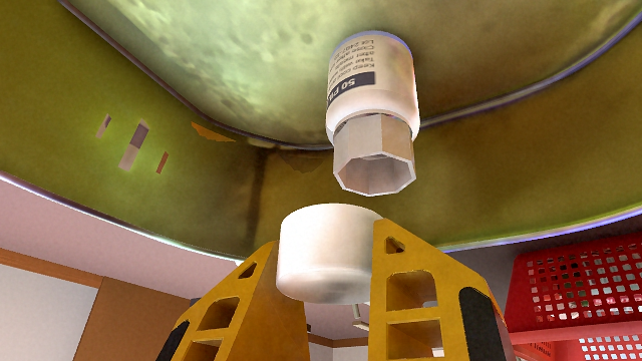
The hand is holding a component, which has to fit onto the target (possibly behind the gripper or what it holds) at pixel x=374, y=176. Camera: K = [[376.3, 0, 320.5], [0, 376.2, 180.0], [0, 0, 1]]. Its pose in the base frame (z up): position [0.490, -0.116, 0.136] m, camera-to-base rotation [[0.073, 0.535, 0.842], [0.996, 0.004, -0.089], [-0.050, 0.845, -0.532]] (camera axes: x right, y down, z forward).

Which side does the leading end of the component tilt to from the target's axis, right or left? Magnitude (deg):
2° left

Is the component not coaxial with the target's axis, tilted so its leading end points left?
yes

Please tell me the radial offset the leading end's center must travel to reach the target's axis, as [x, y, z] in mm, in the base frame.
[0.9, 13.6, 0.0]

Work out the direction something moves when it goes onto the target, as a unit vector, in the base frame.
[0.00, 0.00, -1.00]

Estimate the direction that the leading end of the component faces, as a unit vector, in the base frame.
[0.02, -0.03, -1.00]

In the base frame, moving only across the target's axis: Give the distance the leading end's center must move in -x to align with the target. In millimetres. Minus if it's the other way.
-1

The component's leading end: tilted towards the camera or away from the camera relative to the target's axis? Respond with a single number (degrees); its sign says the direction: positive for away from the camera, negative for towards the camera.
1
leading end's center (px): [334, 229]
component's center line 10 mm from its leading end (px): [334, 258]
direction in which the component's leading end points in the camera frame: [0.02, -0.83, 0.55]
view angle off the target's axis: 57°
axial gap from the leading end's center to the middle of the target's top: 21 mm
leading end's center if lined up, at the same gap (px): [376, 231]
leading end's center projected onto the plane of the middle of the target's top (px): [336, 174]
